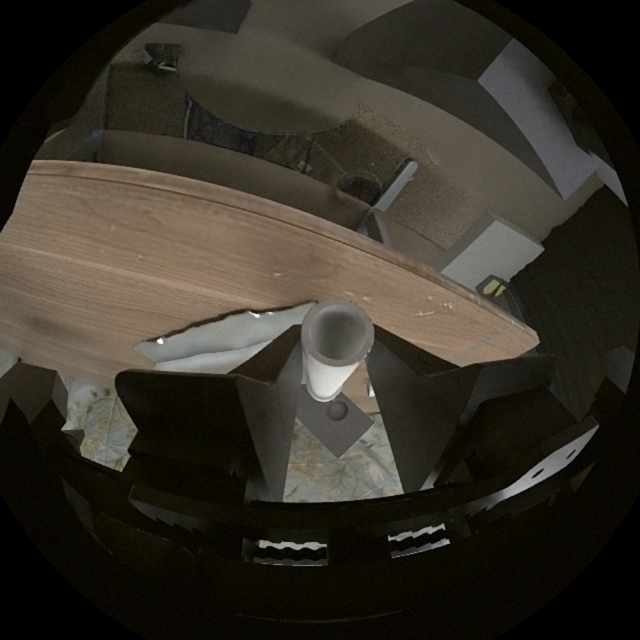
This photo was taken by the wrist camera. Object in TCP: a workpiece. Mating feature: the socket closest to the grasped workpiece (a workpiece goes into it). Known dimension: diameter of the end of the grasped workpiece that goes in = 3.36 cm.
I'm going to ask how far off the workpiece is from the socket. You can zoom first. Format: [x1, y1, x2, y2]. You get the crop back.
[260, 300, 410, 450]
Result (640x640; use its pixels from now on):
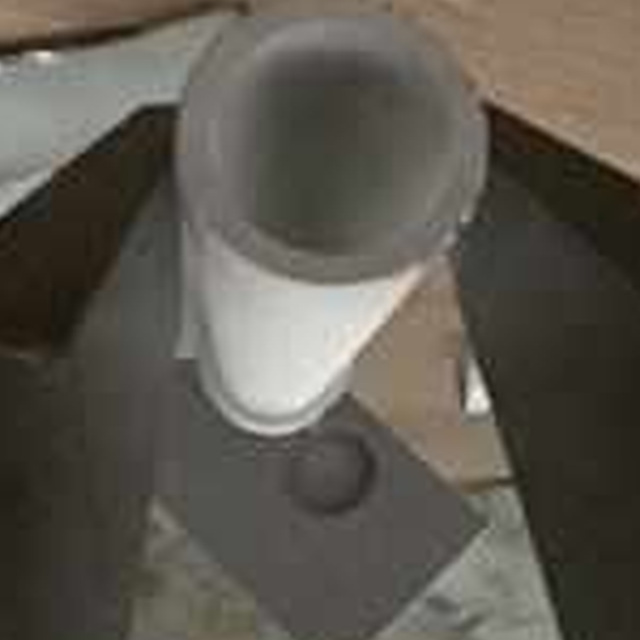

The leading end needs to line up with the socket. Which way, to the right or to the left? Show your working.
Leading end at (272, 366), socket at (328, 469)
Gap along the axis ≈ 121.7 mm
Pushed straight in, it lands at (303, 459)
Its miss has a component of 25.0 px to the left
Scale that way ≈ 2.85 px/mm
Offset = 25.0 / 2.85 = 8.8 mm
Answer: Right

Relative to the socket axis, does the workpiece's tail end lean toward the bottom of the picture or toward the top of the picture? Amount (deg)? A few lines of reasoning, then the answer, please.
Leading end at (272, 366)
50 mm back along its center line: (278, 340)
If it were straight, that would be at (250, 298)
The difference has a component of 41.5 px toward the bottom of the picture
At about 4.67 px/mm, that's 41.5 / 4.67 = 8.9 mm
Its tail end leans asin(8.9 / 50) = 10° that way, so its leading end points toward the top of the picture
Answer: Down, 10°
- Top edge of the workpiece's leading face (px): (272, 299)
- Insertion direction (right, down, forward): [0.10, 0.51, 0.85]
